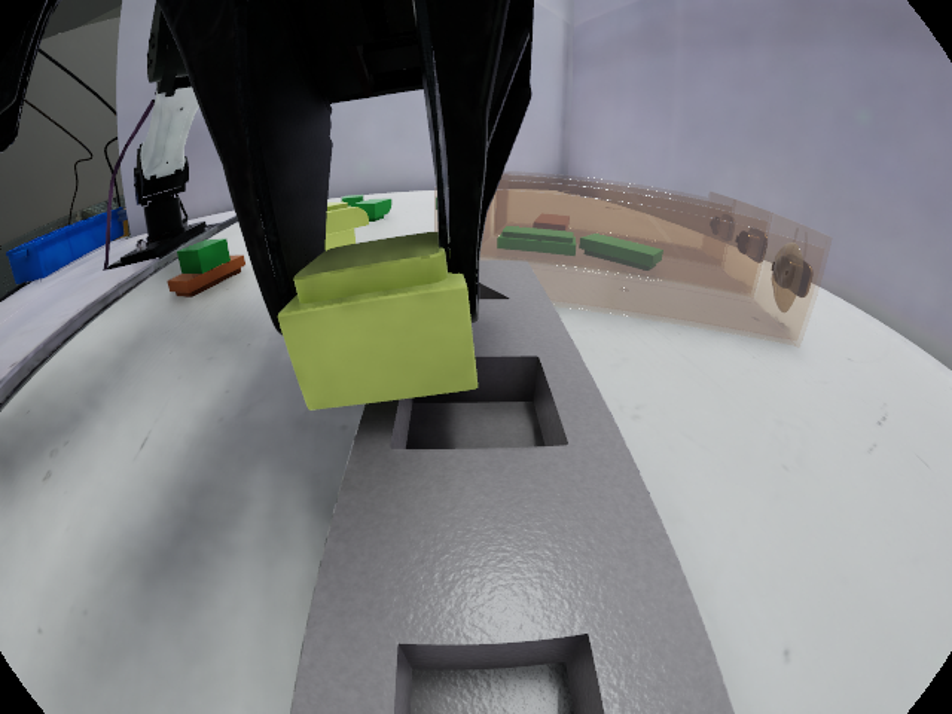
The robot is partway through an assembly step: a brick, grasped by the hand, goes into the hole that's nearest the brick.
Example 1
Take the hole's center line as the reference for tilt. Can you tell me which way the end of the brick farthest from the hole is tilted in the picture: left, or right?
Left
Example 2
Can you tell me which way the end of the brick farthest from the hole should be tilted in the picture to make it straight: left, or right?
Right
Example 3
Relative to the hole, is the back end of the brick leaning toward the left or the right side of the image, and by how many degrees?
Toward the left side, 6 degrees
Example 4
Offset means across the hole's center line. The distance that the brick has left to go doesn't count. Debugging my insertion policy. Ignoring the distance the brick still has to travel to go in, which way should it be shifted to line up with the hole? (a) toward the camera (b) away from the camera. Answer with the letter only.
a
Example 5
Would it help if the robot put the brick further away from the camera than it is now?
No
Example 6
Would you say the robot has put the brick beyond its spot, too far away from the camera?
Yes
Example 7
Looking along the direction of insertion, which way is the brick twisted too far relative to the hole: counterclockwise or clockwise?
counterclockwise
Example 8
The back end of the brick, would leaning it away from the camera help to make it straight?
No
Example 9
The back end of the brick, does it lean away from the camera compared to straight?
Yes
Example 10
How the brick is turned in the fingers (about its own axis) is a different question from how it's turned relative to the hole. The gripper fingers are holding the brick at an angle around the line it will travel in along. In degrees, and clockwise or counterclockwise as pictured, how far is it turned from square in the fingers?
5 degrees, counterclockwise
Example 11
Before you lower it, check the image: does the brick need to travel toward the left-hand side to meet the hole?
No
